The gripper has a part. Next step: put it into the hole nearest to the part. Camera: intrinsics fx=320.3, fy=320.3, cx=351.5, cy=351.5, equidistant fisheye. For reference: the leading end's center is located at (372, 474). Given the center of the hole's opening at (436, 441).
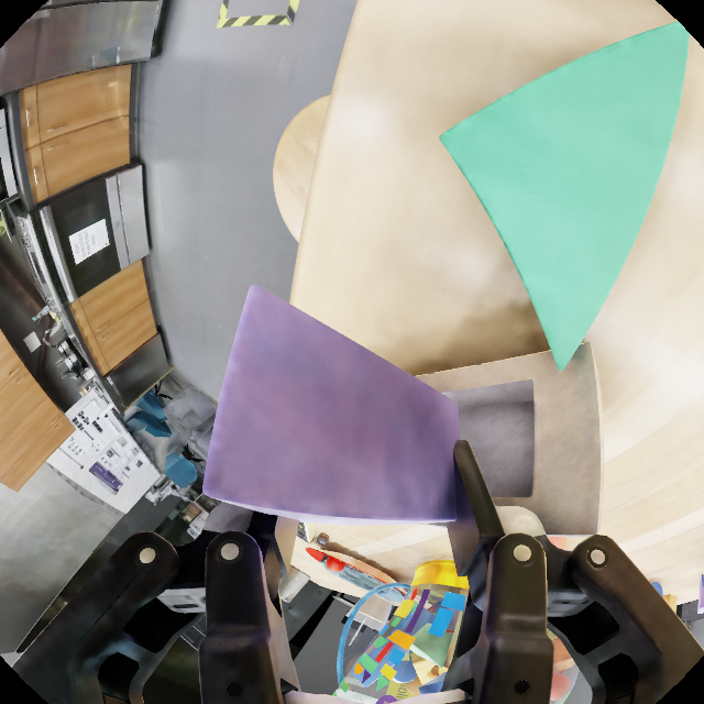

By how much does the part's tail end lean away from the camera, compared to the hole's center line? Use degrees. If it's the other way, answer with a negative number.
0

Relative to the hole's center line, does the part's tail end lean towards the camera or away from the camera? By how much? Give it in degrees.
0°

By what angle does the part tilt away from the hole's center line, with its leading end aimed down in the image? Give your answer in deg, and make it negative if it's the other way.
0

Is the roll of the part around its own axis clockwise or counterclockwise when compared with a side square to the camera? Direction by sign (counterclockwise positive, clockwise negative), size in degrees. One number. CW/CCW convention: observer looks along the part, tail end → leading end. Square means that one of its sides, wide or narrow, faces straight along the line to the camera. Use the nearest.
15

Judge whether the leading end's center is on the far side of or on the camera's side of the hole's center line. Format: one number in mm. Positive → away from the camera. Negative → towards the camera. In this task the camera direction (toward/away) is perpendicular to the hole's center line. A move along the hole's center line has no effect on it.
14.6

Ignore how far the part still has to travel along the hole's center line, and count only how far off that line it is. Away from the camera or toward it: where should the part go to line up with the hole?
Toward it

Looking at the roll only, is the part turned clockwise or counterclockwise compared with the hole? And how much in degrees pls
11° counterclockwise

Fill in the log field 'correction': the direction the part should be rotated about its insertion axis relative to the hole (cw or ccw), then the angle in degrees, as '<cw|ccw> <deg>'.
cw 11

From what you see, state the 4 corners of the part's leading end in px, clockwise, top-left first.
(313, 442), (458, 401), (467, 520), (307, 523)

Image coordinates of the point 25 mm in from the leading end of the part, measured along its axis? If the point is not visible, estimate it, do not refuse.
(320, 463)

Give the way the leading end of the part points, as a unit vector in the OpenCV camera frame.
[0.71, 0.39, 0.59]

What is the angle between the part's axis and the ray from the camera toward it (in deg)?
43

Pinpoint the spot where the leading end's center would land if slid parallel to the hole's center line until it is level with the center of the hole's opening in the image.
(395, 478)
